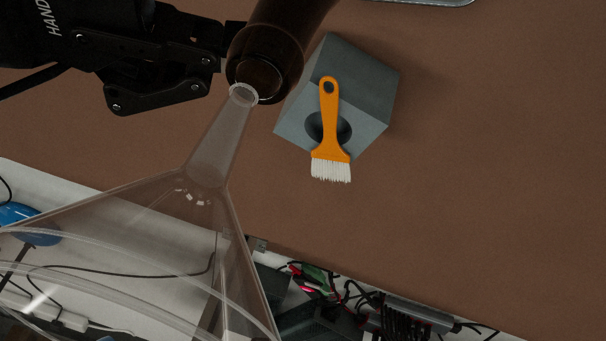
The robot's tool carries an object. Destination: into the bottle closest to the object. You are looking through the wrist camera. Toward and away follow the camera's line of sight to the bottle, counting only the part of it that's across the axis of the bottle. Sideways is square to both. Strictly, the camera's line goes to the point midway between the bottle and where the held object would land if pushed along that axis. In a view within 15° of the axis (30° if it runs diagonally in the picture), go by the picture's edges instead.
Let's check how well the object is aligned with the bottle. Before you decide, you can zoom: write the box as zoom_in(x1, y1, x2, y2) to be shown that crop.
zoom_in(180, 10, 360, 190)
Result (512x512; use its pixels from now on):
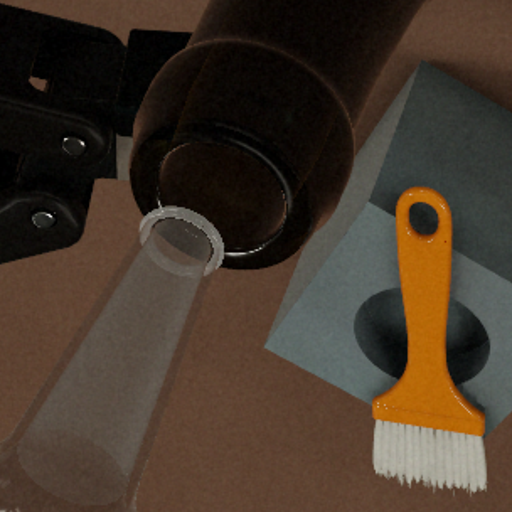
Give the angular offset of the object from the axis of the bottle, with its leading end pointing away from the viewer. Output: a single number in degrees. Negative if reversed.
+0.2
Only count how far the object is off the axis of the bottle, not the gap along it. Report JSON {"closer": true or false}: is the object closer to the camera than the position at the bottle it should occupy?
{"closer": true}
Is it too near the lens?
Yes
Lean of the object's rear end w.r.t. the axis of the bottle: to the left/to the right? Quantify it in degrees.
0.5 degrees left
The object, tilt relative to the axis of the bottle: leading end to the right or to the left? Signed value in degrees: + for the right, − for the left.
+0.5
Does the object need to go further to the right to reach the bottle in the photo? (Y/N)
Y
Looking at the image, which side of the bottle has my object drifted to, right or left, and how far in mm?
Left, 2.2 mm
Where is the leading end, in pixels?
x=183, y=238
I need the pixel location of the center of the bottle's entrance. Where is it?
x=219, y=199
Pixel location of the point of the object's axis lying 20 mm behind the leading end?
x=134, y=338
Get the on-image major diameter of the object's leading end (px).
90
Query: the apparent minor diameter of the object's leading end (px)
61
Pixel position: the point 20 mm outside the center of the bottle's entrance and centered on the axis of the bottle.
x=176, y=292
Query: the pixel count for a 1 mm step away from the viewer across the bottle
4.8
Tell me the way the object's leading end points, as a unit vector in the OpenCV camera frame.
[0.26, -0.74, 0.62]
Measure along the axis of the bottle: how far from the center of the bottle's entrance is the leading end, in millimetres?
14.3 mm
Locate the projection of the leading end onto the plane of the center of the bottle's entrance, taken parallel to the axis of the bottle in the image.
x=215, y=172
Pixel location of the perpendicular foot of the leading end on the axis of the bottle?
x=188, y=265
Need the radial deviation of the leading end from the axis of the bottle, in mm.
5.0
